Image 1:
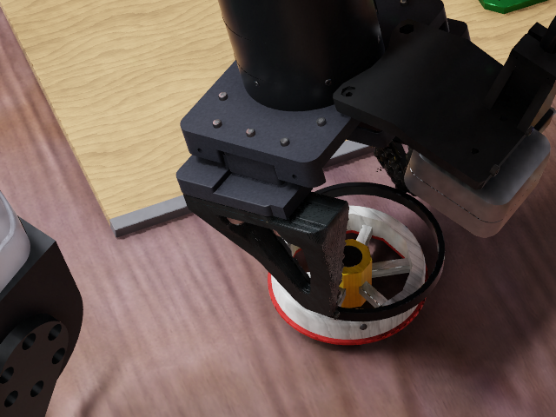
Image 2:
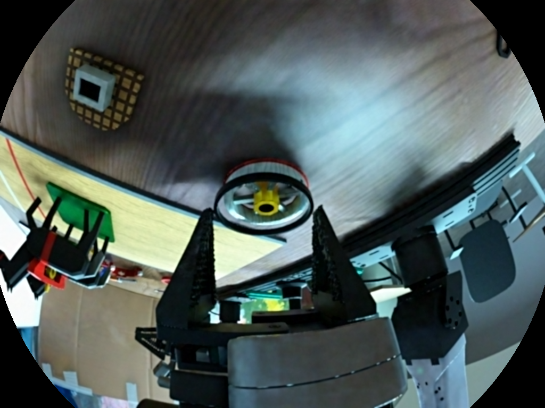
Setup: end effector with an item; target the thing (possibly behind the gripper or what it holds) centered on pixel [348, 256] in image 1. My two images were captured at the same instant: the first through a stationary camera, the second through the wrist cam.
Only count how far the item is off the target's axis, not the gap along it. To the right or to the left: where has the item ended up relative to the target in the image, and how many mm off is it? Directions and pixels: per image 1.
To the right, 4.8 mm
